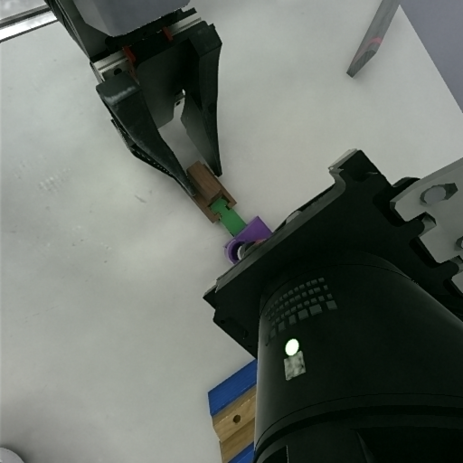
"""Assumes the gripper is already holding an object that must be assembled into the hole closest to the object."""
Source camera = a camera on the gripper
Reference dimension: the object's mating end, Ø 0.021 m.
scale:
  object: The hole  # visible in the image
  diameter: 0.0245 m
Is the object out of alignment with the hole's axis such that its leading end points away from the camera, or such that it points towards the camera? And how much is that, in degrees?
Can't tell exactly from this view: probably between 40° towards and 11° away. I'd look again from closer, or from another side.
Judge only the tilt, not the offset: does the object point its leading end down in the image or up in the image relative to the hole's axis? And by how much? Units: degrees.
Unclear from this view: probably between 15° up and 36° down. I'd look again from closer, or from another side.
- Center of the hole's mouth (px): (241, 252)
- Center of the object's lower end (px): (245, 253)
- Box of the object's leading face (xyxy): [237, 245, 253, 262]
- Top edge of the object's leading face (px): (246, 245)
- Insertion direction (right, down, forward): [-0.22, 0.06, 0.97]
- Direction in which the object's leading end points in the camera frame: [-0.30, 0.11, 0.95]
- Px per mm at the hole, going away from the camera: 0.8
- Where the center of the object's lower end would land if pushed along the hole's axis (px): (243, 253)
